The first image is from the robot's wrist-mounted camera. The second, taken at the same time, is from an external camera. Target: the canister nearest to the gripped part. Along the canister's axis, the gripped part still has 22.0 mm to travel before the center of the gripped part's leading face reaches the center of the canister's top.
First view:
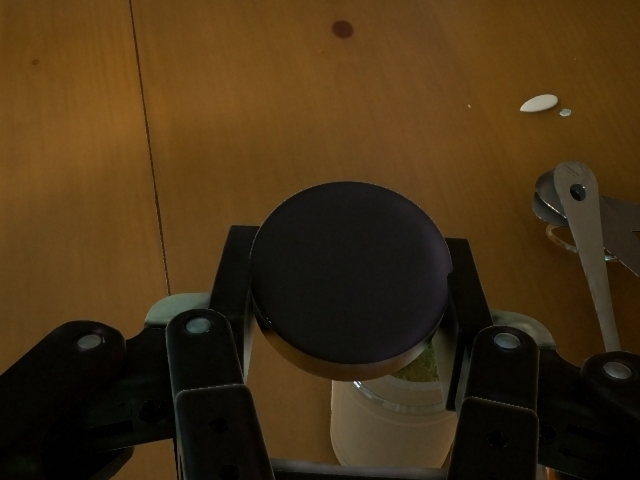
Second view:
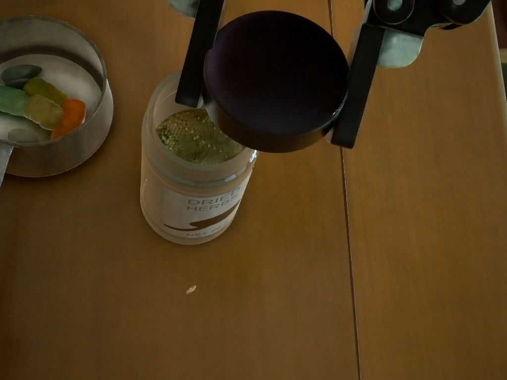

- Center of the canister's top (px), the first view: [417, 319]
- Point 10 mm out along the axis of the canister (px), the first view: [421, 300]
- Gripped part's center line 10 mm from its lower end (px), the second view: [277, 73]
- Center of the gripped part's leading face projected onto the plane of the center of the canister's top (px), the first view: [344, 332]
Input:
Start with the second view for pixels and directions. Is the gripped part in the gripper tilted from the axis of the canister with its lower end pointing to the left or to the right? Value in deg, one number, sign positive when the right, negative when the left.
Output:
2
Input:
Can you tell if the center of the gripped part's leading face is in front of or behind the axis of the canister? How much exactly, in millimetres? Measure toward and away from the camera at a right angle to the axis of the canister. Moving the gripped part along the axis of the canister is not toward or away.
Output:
Behind, 4.6 mm
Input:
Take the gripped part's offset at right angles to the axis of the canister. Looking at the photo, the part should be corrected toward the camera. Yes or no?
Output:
Yes
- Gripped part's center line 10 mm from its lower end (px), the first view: [350, 269]
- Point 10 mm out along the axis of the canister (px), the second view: [207, 103]
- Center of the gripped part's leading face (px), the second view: [272, 90]
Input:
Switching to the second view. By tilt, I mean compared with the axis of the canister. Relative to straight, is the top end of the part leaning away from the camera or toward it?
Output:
It leans 5 degrees away from the camera.
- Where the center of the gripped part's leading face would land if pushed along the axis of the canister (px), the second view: [261, 119]
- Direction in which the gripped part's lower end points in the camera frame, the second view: [-0.13, 0.42, 0.90]
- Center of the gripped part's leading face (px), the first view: [347, 288]
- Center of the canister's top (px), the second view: [205, 116]
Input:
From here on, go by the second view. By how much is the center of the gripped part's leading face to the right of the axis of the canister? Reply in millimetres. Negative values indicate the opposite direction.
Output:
18.4
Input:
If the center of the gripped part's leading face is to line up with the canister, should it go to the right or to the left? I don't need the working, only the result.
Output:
Left
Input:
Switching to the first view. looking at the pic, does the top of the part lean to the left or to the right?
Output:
right
